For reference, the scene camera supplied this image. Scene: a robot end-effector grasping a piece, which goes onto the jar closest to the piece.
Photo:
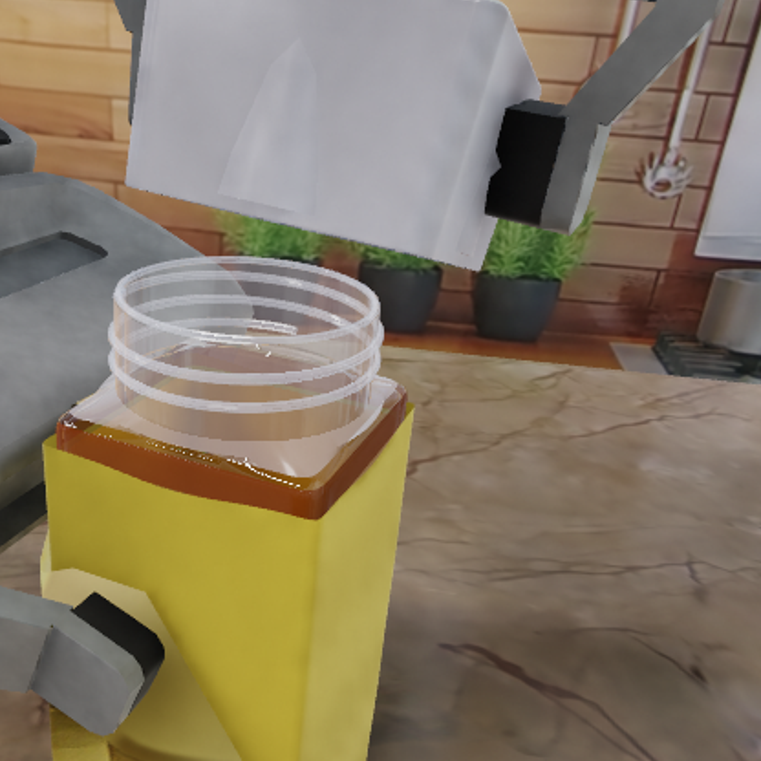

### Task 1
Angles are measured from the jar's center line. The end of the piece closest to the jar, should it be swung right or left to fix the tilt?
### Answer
It should be swung right.
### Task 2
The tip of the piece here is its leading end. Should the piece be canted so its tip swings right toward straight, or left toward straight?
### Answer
Right
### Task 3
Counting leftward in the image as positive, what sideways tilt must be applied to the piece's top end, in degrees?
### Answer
10°
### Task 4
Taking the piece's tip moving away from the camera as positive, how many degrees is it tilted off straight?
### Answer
-14°
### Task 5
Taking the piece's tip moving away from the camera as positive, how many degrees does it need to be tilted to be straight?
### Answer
14°
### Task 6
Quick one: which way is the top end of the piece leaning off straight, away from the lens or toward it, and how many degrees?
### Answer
Away from the lens, 14°
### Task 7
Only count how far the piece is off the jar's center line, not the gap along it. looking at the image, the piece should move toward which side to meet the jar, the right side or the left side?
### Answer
the left side
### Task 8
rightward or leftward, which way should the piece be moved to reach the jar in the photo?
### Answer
leftward
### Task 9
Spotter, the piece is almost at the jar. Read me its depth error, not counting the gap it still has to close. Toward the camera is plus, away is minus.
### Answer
+2 mm
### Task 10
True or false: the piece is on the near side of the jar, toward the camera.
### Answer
True
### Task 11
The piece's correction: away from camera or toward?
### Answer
Away from the camera.
